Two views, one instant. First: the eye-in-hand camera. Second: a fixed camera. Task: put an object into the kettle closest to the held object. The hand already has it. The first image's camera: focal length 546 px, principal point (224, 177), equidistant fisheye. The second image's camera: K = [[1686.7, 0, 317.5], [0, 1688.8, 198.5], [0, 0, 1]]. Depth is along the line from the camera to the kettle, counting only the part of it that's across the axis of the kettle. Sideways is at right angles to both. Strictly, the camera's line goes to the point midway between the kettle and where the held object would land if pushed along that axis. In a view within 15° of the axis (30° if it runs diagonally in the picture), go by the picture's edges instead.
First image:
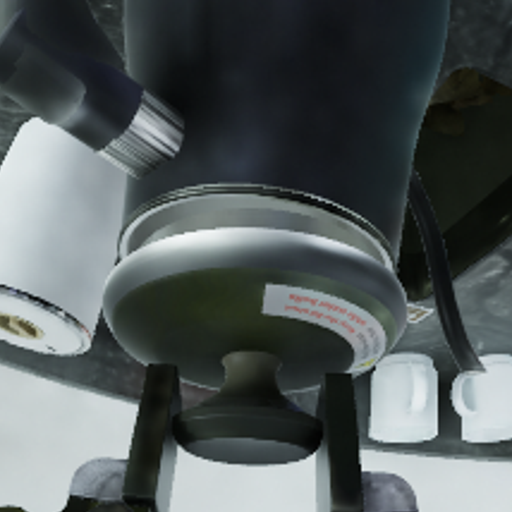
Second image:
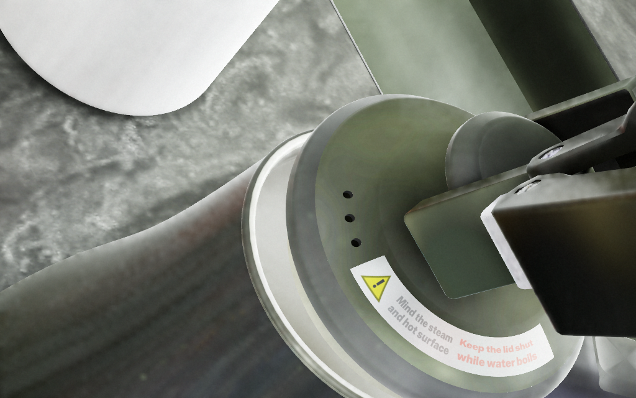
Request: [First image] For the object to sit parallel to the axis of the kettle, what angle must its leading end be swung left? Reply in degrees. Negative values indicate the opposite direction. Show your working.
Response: Leading end at (256, 284)
30 mm back along its center line: (250, 386)
If it were straight, that would be at (242, 387)
The difference has a component of 8.1 px right
At about 3.98 px/mm, that's 8.1 / 3.98 = 2.0 mm
Its tail end leans asin(2.0 / 30) = 4° that way, so its leading end points left
=> -4
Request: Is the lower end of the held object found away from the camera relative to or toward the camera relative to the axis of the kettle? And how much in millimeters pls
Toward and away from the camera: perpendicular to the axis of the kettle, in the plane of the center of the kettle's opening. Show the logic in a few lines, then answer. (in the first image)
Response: The first image: leading end at (256, 284), kettle at (255, 278)
The second image: leading end at (413, 272), kettle at (395, 268)
Let g be the gap along the axis, d the offset away from the first image's camera, and s the offset to the right in the first image
s ≈ 0.5 mm
In the first image it looks 1.8 mm out along the axis: 0.88 g + 0.48 d = 1.8
In the second image it looks 3.6 mm across the axis (down is positive): -1.0 d - 0.06 s = 3.6
Solving: g = 4.0 mm, d = -3.6 mm
=> toward, 3.6 mm
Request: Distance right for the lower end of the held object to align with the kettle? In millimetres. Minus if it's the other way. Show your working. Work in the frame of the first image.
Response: Leading end at (256, 284), kettle at (255, 278)
Gap along the axis ≈ 4.1 mm
Pushed straight in, it lands at (257, 272)
Its miss has a component of 1.8 px right
Scale that way ≈ 3.51 px/mm
Offset = 1.8 / 3.51 = 0.5 mm
=> -0.5
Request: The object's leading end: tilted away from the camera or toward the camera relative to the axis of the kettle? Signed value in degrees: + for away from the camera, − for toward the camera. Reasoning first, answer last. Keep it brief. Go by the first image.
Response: If it were straight, the object would be seen about 62° from end-on
It's seen about 59° from end-on
Its tail end leans 62 - 59 = 3° toward the camera, so its leading end points away from the camera
=> 3
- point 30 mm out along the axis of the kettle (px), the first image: (241, 376)
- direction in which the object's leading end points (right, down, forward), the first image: [0.07, -0.74, 0.67]
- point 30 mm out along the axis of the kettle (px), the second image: (467, 202)
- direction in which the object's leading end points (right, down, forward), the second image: [-0.50, 0.45, 0.74]
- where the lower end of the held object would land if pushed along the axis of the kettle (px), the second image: (404, 281)
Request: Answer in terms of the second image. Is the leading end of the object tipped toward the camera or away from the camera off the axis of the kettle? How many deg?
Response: away, 4°
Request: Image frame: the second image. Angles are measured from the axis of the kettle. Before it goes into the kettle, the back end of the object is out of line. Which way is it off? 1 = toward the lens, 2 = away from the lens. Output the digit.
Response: 1
